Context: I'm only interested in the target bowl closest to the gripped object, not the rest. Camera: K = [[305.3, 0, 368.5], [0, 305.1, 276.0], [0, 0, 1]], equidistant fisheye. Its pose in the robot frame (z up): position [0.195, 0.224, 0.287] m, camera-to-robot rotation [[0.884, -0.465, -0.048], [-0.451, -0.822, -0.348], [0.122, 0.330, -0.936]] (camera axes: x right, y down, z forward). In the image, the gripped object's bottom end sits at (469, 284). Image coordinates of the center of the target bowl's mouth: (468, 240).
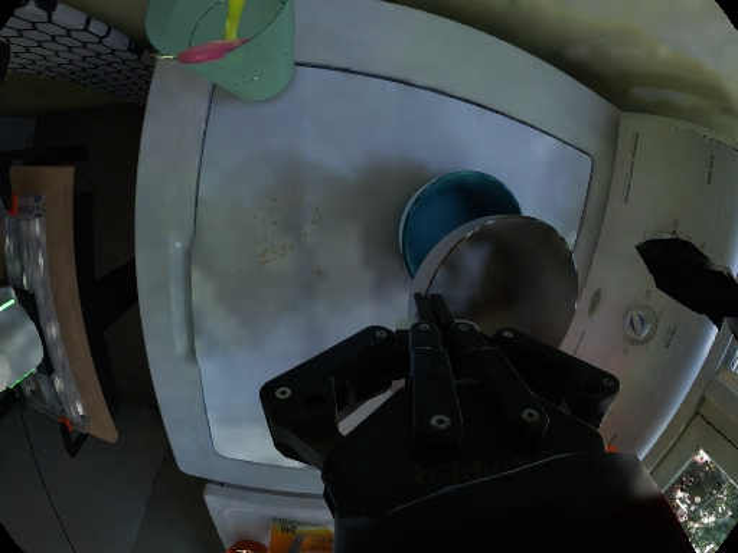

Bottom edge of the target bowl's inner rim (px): (462, 301)
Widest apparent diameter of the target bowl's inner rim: 129 px
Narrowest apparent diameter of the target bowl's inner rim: 114 px
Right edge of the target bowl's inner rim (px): (522, 240)
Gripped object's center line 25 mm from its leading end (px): (484, 294)
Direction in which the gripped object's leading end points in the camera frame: [-0.12, -0.27, 0.96]
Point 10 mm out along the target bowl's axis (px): (473, 243)
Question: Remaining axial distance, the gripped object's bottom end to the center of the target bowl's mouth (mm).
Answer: Can't tell exactly from this far: about 13 to 40 mm. A closer look would settle it.
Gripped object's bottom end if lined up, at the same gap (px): (486, 249)
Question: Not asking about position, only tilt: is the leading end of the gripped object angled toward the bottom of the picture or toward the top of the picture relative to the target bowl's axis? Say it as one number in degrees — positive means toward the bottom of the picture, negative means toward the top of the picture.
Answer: +4
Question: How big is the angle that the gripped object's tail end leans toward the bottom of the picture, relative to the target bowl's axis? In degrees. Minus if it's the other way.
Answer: -4
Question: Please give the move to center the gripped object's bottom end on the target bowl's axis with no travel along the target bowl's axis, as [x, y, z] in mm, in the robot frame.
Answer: [22.5, 18.8, 0.0]
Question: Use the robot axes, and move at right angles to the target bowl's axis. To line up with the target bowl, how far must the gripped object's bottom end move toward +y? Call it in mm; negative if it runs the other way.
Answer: +18.8
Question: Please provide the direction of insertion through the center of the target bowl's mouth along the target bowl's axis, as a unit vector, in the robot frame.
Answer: [0.00, 0.00, -1.00]
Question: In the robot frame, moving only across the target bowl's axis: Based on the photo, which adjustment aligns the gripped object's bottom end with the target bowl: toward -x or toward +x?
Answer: +x
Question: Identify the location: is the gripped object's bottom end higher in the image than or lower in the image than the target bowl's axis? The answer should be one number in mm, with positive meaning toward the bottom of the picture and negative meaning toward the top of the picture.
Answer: +27.0
